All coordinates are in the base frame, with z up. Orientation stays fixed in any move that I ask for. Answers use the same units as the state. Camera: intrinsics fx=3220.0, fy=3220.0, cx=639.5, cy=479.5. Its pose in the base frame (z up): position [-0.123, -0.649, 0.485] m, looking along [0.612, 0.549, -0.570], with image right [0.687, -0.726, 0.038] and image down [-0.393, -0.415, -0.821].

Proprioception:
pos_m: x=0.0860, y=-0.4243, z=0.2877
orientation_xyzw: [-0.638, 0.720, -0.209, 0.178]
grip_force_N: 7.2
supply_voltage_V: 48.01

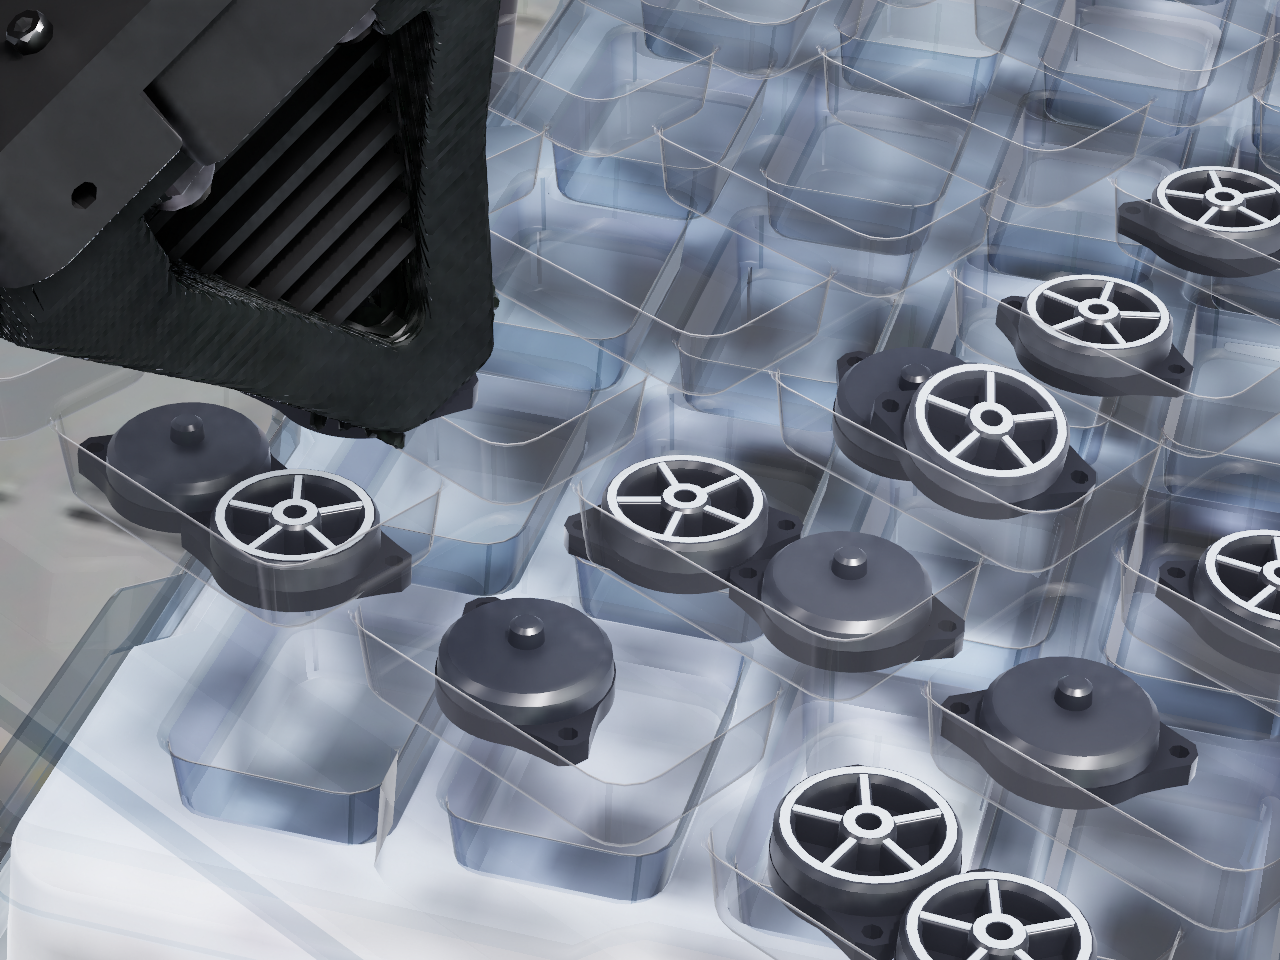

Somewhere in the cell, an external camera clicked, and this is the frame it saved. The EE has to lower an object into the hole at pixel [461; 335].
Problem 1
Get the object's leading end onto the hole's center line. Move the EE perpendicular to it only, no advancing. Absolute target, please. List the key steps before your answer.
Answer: Now at x=0.0860, y=-0.4243, z=0.2877
Move by x=0.0204, y=0.0044, z=0.0000
x: 0.0860 + 0.0204 = 0.1064
y: -0.4243 + 0.0044 = -0.4199
z: 0.2877 + 0.0000 = 0.2877
So: x=0.1064, y=-0.4199, z=0.2877

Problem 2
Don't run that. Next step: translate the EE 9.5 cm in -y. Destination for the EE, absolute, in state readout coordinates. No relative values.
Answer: x=0.0860, y=-0.5193, z=0.2877
